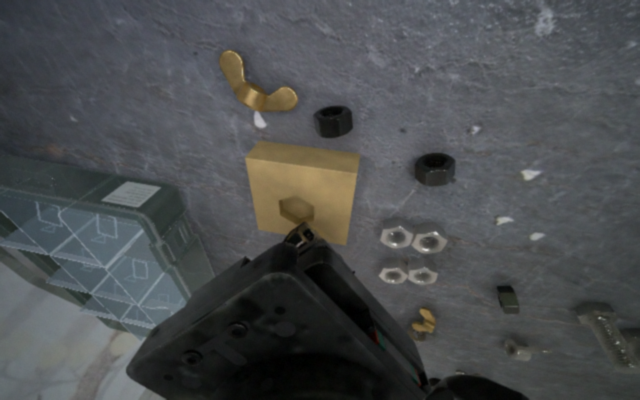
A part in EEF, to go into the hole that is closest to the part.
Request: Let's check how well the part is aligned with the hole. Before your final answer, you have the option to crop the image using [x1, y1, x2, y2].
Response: [250, 140, 380, 270]
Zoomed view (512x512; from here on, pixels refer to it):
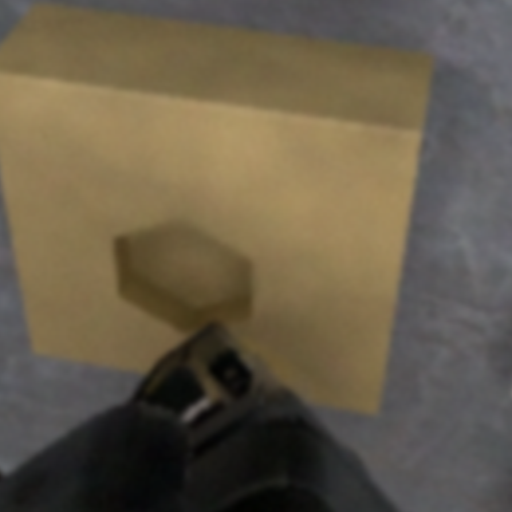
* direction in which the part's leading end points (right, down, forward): [0.18, -0.53, 0.83]
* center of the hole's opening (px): (183, 279)
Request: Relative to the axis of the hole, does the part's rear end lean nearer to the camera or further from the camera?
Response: nearer
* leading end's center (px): (244, 391)
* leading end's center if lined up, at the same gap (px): (158, 341)
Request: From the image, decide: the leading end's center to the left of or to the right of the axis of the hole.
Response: right
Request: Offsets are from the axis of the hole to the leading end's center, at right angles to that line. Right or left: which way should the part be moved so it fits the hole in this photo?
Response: left
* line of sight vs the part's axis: 43°
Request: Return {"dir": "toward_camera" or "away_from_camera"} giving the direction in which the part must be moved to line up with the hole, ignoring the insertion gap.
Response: {"dir": "toward_camera"}
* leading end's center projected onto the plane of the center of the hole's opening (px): (263, 327)
